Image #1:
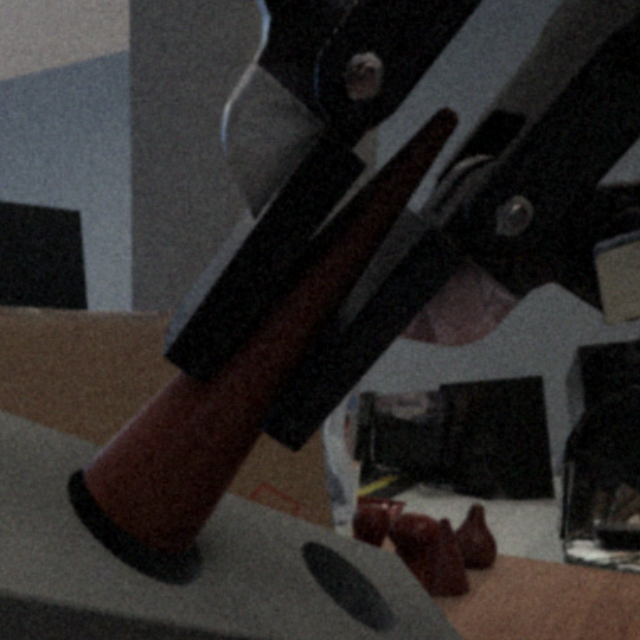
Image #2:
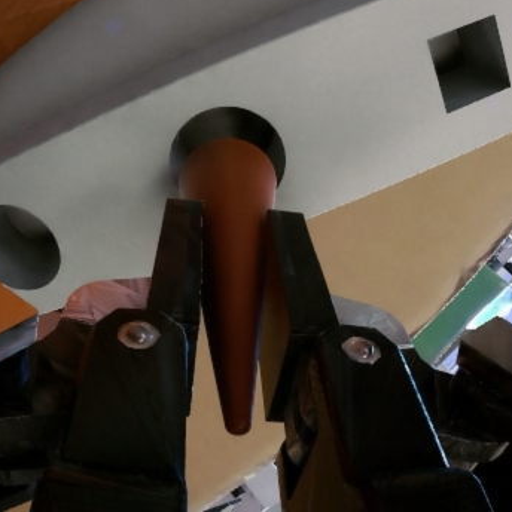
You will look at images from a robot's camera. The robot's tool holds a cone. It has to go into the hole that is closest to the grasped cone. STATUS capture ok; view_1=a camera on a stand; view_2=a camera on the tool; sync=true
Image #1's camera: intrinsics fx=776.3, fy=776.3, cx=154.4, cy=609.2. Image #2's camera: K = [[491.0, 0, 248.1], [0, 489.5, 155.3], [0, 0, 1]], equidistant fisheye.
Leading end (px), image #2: (227, 183)
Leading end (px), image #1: (139, 505)
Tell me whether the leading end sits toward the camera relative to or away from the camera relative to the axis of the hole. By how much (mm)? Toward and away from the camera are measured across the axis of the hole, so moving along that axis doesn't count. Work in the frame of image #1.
Away, 5.0 mm
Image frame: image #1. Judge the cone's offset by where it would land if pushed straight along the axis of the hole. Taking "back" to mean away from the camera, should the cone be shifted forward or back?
forward
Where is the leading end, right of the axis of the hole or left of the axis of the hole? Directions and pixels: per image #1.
Left
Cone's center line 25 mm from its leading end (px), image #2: (229, 232)
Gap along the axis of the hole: 1.1 mm
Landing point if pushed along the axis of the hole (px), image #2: (227, 182)
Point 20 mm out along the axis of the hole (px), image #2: (228, 198)
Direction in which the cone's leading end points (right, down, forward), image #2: [-0.05, -0.35, 0.93]
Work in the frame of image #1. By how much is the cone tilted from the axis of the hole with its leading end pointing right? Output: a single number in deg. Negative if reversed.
0
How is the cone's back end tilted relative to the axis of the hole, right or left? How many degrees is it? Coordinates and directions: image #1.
0°
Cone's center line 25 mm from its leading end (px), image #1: (223, 400)
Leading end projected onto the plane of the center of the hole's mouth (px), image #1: (136, 509)
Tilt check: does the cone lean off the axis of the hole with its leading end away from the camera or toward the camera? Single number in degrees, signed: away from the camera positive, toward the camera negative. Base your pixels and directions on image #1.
+1
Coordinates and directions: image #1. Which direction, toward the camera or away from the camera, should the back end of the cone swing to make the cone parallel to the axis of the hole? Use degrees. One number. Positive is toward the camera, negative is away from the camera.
-1
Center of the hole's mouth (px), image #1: (137, 525)
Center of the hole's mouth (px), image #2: (227, 162)
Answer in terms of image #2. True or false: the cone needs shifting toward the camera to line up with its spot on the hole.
True
